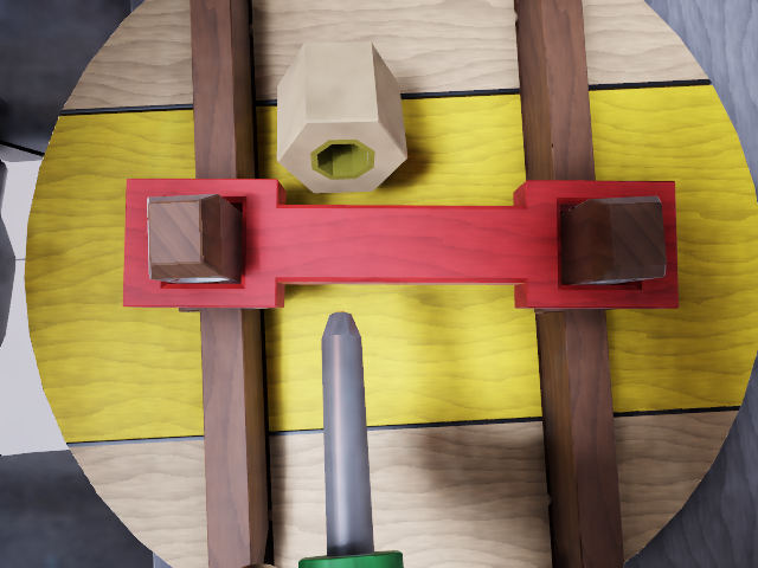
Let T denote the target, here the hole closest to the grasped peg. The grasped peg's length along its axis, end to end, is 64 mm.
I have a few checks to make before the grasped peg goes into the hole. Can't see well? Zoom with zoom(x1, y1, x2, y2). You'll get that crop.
zoom(30, 50, 500, 520)
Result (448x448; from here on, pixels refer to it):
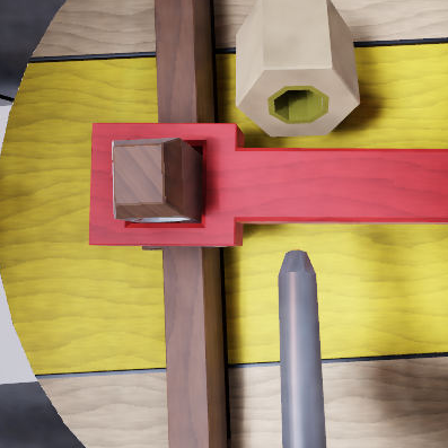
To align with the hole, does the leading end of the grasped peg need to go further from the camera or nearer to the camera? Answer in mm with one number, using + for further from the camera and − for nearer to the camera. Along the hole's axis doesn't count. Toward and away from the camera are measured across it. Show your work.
Leading end at [296, 252], hole at [298, 105]
Gap along the axis ≈ 36.3 mm
Pushed straight in, it lands at [289, 97]
Its miss has a component of 8.7 px nearer to the camera
Scale that way ≈ 2.89 px/mm
Offset = 8.7 / 2.89 = 3.0 mm
Final answer: 3.0
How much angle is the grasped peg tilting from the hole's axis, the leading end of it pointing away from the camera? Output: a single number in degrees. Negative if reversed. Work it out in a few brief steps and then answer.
If it were straight, the grasped peg would be seen about 68° from end-on
It's seen about 69° from end-on
Its tail end leans 69 - 68 = 1° further from the camera, so its leading end points nearer to the camera
Final answer: -1
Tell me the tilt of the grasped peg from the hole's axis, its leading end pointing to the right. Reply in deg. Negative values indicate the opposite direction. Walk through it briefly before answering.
Leading end at [296, 252]
30 mm back along its center line: [303, 423]
If it were straight, that would be at [303, 423]
The difference has a component of 0.4 px to the left
At about 6.13 px/mm, that's 0.4 / 6.13 = 0.1 mm
Its tail end leans asin(0.1 / 30) = 0° that way
Final answer: 0
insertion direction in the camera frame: [-0.07, -0.91, 0.42]
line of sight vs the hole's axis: 52°
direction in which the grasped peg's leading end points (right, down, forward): [-0.07, -0.91, 0.41]
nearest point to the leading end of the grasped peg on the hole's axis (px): [306, 258]
